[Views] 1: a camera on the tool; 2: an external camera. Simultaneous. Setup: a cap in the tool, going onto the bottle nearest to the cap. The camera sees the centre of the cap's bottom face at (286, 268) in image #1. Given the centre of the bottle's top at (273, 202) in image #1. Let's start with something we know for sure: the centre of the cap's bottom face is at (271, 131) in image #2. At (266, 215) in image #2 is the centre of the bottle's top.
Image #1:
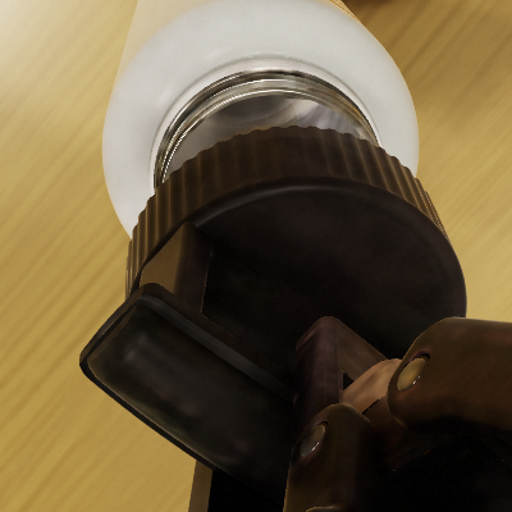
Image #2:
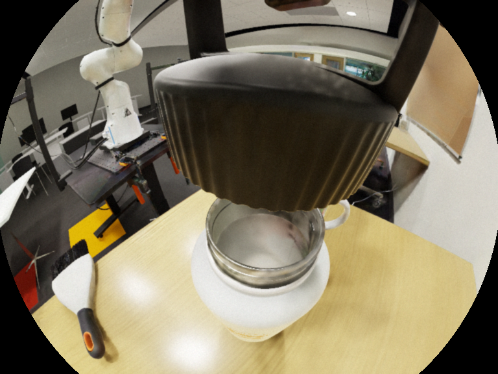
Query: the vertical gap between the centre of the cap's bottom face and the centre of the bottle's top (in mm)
41.0
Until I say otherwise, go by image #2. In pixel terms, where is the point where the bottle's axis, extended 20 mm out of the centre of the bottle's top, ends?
(269, 181)
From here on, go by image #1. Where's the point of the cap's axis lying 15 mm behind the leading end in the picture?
(294, 309)
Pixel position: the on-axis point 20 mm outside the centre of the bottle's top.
(279, 232)
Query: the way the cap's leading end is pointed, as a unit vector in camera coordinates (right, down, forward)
[-0.11, -0.59, 0.80]
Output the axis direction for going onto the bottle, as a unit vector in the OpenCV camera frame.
[-0.08, -0.43, 0.90]
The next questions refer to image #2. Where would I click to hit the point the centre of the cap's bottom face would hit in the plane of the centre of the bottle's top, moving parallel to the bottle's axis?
(265, 215)
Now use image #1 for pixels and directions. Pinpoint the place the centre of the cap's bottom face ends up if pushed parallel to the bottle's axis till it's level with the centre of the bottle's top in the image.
(272, 202)
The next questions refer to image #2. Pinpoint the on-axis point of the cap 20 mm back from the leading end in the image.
(278, 74)
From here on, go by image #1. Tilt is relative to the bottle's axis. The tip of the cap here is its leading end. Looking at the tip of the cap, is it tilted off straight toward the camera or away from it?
Toward
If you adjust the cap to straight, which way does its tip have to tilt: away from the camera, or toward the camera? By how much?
Away from the camera, 11 degrees
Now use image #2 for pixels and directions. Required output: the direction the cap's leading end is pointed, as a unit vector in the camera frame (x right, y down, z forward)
[-0.04, 0.68, 0.73]
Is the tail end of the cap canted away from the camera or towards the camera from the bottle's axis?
towards
